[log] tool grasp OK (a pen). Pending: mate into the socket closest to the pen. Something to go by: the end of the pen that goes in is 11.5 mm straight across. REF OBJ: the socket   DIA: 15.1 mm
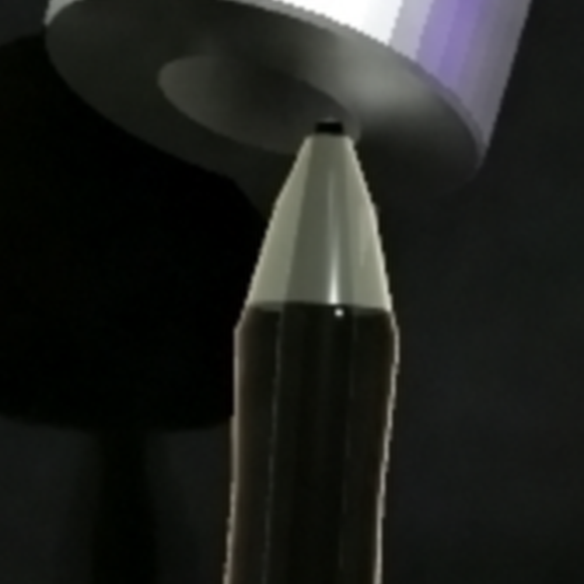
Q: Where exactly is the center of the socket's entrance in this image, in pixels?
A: [258, 108]
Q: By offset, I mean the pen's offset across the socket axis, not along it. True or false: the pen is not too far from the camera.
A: True
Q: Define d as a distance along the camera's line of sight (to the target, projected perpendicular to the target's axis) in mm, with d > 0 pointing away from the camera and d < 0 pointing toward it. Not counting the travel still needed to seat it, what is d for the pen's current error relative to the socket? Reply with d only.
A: -3.1
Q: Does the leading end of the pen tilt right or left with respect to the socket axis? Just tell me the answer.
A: Left
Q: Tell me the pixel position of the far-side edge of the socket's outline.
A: [249, 145]
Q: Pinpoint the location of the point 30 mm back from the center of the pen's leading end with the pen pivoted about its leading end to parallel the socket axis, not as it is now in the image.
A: [203, 520]
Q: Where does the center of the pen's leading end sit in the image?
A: [329, 117]
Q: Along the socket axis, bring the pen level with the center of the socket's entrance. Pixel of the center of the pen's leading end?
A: [330, 114]
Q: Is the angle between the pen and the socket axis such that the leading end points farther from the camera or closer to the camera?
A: Closer
